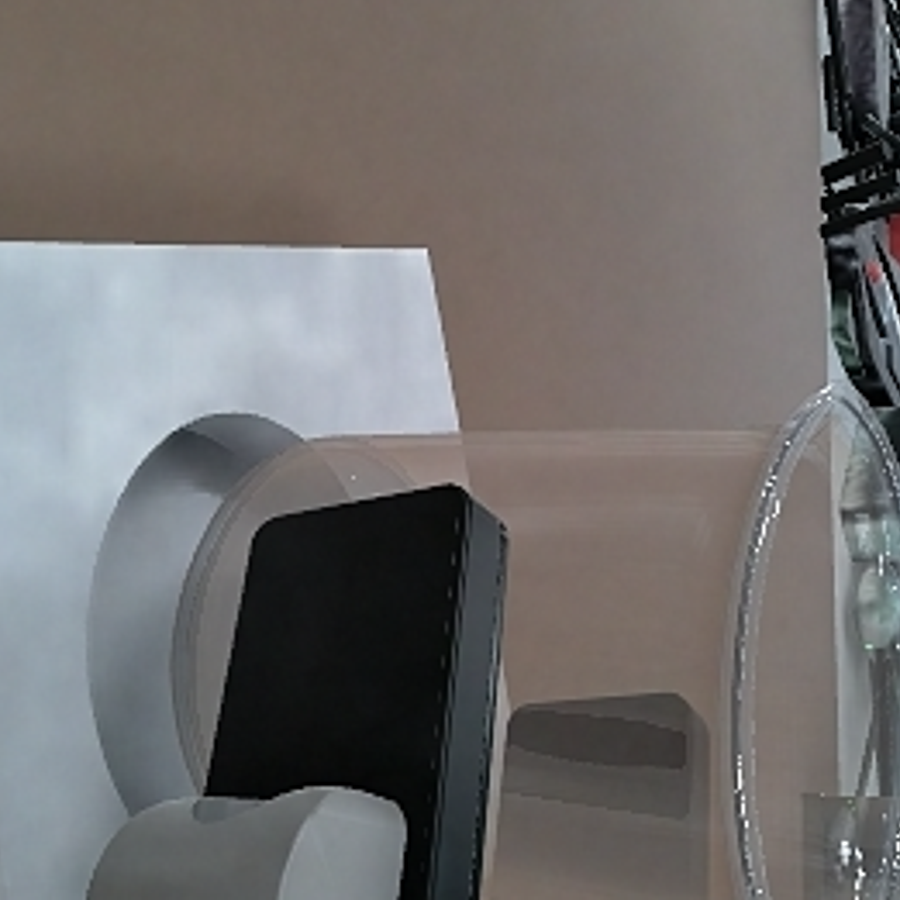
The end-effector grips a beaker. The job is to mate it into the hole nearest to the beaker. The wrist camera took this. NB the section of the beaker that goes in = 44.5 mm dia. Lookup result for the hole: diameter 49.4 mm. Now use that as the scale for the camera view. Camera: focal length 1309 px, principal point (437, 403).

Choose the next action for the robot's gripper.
Tilt the beaker's tail end 7° up in the image and 3° away from the camera, pivoting on its leading end. Move the beaker 0.003 m towards the camera. Then guide it straight in.
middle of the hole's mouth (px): (259, 642)
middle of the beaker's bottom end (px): (302, 644)
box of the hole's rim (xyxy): [87, 412, 388, 890]
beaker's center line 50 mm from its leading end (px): (753, 686)
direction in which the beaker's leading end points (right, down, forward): [-0.83, 0.03, 0.56]
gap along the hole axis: 0.003 m
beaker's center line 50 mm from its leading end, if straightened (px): (759, 611)
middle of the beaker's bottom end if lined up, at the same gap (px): (284, 641)
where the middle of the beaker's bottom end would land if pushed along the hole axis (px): (278, 646)
